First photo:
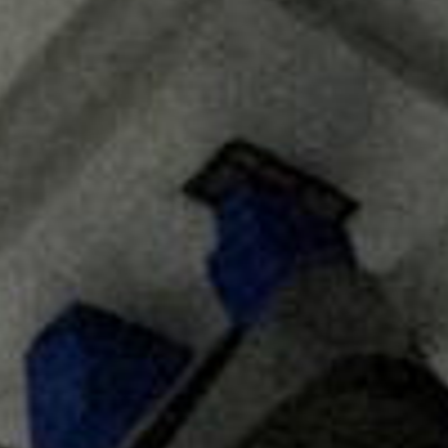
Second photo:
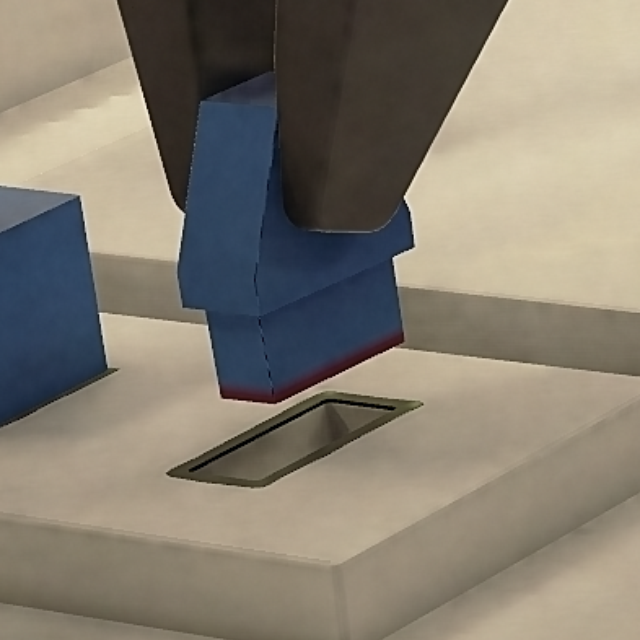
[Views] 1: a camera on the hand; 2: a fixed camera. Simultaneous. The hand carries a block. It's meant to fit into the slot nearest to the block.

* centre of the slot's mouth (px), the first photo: (274, 197)
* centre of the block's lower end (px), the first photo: (281, 216)
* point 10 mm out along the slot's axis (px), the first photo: (288, 251)
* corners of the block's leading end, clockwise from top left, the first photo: (211, 204), (245, 173), (348, 228), (314, 257)
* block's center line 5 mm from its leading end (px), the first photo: (287, 244)
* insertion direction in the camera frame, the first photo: [-0.19, -0.67, 0.71]
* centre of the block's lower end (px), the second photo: (312, 370)
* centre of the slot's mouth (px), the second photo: (293, 438)
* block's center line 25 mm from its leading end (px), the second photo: (274, 103)
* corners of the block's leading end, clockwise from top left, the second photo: (218, 400), (349, 336), (405, 342), (275, 406)
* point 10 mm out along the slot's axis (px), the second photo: (279, 333)
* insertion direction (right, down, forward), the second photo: [0.12, 0.96, 0.26]
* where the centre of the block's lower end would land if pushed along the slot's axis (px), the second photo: (321, 434)
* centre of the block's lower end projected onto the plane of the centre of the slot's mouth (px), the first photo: (272, 184)
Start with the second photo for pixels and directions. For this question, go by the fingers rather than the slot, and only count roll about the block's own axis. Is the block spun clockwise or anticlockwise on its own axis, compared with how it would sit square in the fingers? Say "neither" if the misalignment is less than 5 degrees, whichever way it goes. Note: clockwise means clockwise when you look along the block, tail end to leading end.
neither
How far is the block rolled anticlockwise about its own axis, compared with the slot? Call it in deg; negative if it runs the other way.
-0.8
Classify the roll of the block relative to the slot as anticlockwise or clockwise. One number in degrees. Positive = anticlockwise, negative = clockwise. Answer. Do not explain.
-0.8
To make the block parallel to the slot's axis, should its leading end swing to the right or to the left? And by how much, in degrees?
left, 0.7 degrees
